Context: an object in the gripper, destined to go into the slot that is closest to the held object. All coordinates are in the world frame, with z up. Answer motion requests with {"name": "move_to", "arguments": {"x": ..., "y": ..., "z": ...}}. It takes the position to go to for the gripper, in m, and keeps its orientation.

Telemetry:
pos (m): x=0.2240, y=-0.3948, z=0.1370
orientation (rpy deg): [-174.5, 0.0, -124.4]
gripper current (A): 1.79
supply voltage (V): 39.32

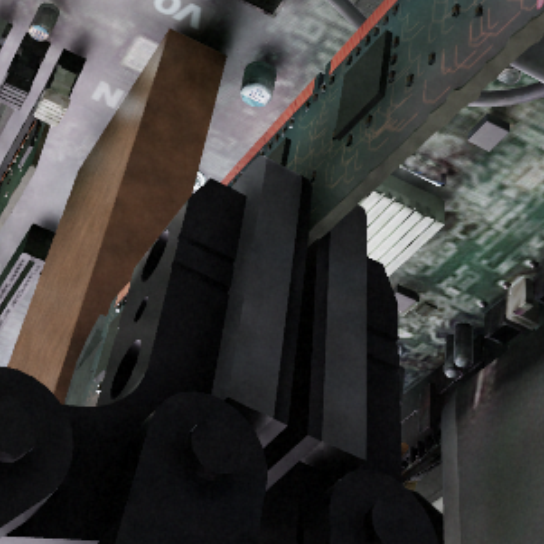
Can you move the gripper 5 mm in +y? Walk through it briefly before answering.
Now at x=0.2240, y=-0.3948, z=0.1370
Move by x=0.0000, y=0.0050, z=0.0000
x: 0.2240 + 0.0000 = 0.2240
y: -0.3948 + 0.0050 = -0.3898
z: 0.1370 + 0.0000 = 0.1370
So: {"name": "move_to", "arguments": {"x": 0.2240, "y": -0.3898, "z": 0.1370}}
